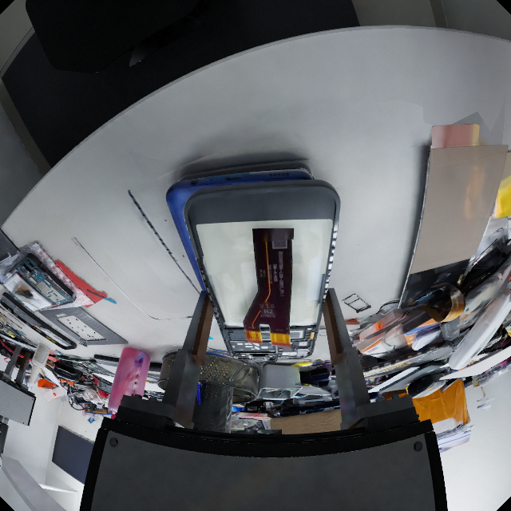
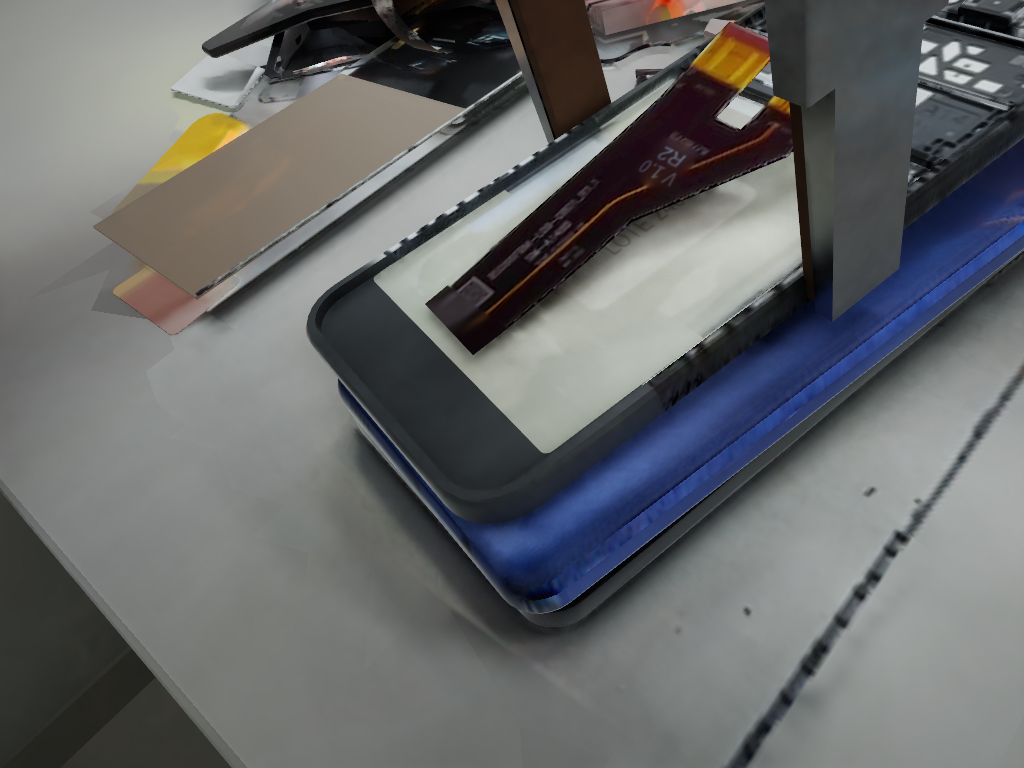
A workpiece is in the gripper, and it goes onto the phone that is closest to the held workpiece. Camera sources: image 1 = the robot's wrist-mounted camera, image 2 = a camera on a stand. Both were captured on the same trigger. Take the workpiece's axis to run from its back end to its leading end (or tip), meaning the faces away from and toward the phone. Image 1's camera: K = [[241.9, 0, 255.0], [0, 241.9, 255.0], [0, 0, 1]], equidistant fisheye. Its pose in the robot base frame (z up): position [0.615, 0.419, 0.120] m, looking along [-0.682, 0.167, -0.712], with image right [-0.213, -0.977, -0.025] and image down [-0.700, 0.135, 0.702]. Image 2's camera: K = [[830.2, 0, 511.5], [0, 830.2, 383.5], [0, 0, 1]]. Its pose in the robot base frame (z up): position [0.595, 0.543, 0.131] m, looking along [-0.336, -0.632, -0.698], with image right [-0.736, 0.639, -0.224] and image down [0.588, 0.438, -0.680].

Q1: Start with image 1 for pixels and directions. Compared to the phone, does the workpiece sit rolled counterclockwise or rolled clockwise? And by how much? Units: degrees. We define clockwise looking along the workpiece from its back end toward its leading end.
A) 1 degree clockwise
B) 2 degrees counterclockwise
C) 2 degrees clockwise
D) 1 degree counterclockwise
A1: C
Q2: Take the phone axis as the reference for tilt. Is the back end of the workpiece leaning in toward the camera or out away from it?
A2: toward
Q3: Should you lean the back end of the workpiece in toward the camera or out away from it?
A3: away
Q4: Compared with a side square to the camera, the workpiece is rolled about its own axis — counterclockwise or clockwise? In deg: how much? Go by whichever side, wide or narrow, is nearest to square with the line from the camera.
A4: counterclockwise, 3 degrees
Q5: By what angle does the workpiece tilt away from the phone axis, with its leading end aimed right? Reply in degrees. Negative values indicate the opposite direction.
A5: 1
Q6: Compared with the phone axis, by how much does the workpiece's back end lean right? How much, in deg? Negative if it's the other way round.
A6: -1
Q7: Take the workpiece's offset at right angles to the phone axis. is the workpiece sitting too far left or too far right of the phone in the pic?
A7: too far right
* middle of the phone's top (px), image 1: (253, 290)
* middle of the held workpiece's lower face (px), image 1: (267, 298)
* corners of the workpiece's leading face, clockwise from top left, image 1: (180, 187), (340, 179), (311, 352), (231, 353)
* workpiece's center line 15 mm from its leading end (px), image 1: (267, 317)
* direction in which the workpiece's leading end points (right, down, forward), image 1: [0.05, -0.65, 0.76]
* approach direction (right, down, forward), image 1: [0.02, -0.70, 0.71]
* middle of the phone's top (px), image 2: (728, 247)
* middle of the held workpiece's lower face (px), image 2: (699, 201)
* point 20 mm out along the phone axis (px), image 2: (724, 164)
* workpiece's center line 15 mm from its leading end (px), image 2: (690, 141)
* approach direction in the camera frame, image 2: [0.22, 0.68, 0.70]
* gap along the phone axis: 0.0069 m
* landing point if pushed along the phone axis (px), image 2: (701, 228)
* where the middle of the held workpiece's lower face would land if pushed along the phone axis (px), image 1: (267, 290)
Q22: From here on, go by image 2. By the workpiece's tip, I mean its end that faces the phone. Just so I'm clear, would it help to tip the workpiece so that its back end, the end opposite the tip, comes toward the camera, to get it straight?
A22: No
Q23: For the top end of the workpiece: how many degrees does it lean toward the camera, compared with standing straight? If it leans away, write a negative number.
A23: +3°
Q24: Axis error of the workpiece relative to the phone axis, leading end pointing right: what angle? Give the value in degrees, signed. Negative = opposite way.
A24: 3
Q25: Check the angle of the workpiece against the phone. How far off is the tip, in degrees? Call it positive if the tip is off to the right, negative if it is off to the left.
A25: +3°
